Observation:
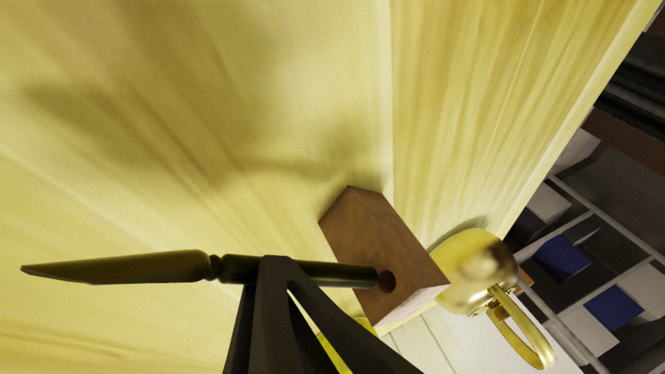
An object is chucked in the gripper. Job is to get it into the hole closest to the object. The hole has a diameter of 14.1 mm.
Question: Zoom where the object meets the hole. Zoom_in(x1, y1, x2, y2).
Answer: zoom_in(300, 240, 410, 350)
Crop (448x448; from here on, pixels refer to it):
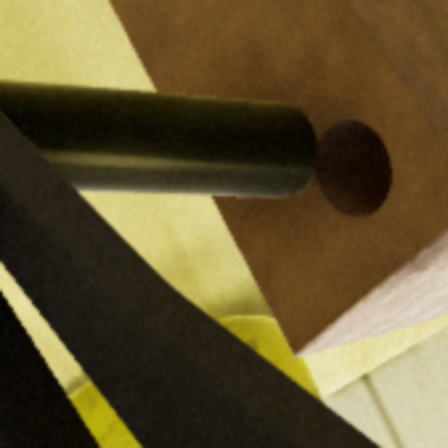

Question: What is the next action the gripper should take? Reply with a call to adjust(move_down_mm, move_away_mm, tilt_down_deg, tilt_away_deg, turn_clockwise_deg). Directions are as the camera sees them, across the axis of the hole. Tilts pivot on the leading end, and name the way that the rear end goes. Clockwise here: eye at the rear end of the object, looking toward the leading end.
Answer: adjust(3.5, -3.7, 4, 0, 0)

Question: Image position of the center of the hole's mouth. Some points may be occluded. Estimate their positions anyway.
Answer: [352, 167]

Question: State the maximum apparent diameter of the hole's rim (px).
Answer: 99 px

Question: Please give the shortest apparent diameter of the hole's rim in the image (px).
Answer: 76 px

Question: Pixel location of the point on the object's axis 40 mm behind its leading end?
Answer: [84, 143]

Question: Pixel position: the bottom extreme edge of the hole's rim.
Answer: [359, 217]

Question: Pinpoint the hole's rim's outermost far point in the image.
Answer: [314, 171]

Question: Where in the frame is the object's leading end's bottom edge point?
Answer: [288, 197]

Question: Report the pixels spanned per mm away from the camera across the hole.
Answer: 5.4

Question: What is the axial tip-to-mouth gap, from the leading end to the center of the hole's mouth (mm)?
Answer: 11.3 mm

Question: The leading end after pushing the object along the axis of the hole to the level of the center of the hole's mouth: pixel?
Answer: [329, 145]
